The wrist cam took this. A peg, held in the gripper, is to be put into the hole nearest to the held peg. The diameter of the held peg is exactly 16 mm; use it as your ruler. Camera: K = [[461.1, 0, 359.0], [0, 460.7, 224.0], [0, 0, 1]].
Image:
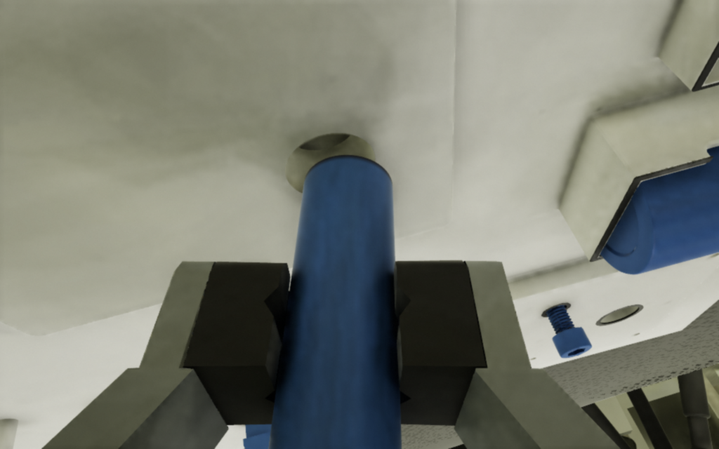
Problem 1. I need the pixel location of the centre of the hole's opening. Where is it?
(331, 167)

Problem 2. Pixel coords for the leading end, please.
(348, 185)

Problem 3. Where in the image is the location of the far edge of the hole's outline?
(338, 195)

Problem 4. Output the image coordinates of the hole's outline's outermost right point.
(374, 156)

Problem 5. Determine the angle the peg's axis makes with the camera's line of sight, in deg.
46°

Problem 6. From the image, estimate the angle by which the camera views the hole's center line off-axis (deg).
48°

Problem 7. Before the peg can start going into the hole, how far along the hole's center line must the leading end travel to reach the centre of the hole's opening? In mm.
5.0 mm

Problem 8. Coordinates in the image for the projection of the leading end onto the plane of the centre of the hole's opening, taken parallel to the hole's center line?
(343, 166)

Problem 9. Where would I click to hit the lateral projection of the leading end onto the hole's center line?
(335, 187)

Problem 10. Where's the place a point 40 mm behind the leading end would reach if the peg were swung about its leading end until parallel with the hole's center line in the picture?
(409, 412)

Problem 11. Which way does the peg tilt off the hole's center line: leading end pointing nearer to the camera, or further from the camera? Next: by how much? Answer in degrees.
Further, 6°

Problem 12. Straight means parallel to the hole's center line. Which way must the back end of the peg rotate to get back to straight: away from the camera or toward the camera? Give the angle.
Away from the camera, 6°

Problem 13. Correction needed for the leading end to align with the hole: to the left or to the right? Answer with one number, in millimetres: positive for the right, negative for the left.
-2.3

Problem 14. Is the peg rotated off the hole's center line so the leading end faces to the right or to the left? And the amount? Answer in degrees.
Right, 13°

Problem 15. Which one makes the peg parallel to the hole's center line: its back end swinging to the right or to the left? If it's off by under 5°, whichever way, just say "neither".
Right

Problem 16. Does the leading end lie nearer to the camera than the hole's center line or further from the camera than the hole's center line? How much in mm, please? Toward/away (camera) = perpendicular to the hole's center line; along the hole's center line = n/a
Further, 0.3 mm
